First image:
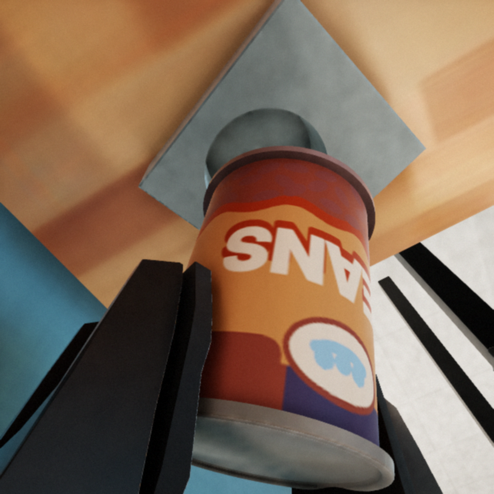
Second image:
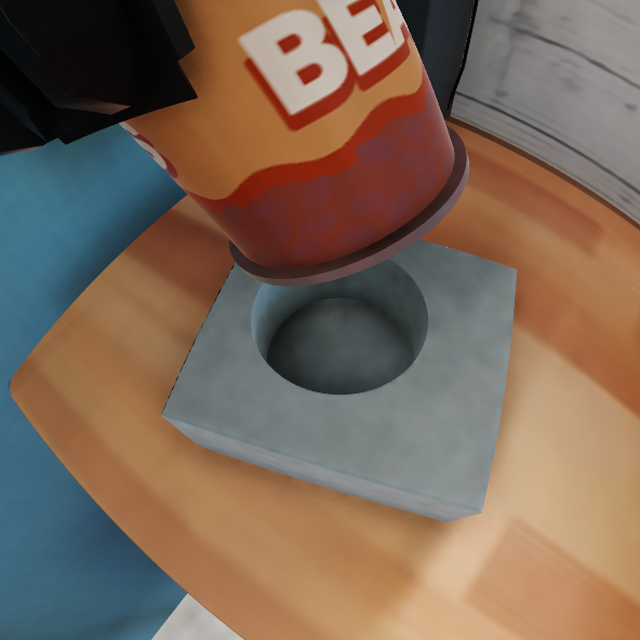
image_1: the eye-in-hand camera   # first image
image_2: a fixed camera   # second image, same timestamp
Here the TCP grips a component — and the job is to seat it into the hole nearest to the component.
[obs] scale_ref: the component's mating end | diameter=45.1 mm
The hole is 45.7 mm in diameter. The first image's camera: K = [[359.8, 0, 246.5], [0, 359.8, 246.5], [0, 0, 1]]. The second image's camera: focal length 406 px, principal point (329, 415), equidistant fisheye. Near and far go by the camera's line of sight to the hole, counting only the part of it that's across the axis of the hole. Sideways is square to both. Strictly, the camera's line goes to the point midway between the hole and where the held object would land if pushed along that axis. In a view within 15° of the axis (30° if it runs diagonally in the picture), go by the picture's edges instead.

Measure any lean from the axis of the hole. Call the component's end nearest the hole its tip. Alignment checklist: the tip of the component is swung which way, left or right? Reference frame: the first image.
right

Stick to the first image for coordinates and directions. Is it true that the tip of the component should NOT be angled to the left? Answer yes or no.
no

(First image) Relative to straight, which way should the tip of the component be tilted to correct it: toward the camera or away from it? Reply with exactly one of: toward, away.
away

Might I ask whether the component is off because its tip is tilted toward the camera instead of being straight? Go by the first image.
Yes

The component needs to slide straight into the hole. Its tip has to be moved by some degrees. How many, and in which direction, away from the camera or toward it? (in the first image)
12.8 degrees, away from the camera.
